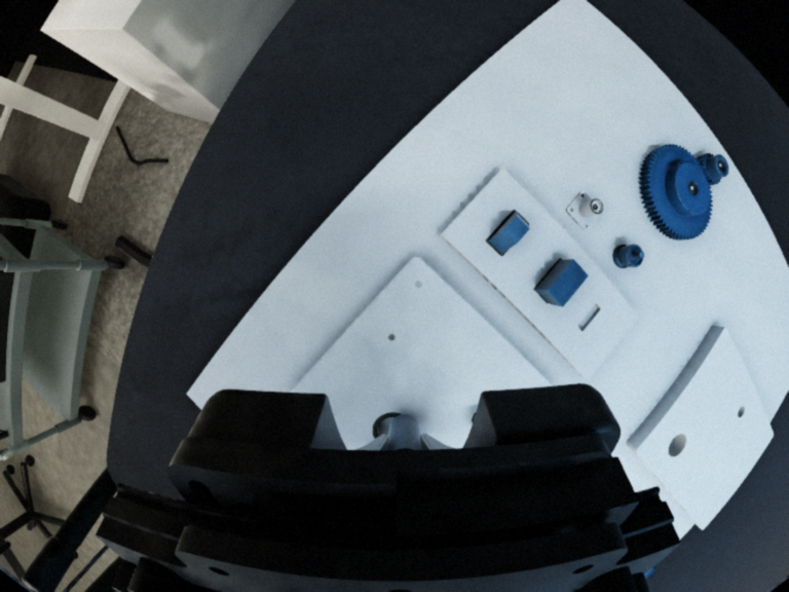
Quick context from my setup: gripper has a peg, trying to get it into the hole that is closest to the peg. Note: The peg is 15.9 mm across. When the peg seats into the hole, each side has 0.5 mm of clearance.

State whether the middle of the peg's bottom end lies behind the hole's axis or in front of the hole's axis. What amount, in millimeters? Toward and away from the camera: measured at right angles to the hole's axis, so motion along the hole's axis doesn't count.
In front, 4.1 mm
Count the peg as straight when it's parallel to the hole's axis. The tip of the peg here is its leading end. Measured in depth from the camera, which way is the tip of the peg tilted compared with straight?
Away from the camera
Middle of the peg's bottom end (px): (404, 428)
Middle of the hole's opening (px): (392, 431)
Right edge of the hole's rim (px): (408, 432)
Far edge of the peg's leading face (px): (403, 442)
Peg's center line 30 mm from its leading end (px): (404, 449)
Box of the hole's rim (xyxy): [377, 417, 408, 445]
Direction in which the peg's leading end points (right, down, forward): [0.02, 0.04, 1.00]
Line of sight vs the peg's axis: 19°
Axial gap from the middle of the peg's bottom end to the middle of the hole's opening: 3.9 mm
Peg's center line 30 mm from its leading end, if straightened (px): (404, 454)
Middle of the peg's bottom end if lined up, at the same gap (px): (392, 434)
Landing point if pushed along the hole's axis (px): (404, 425)
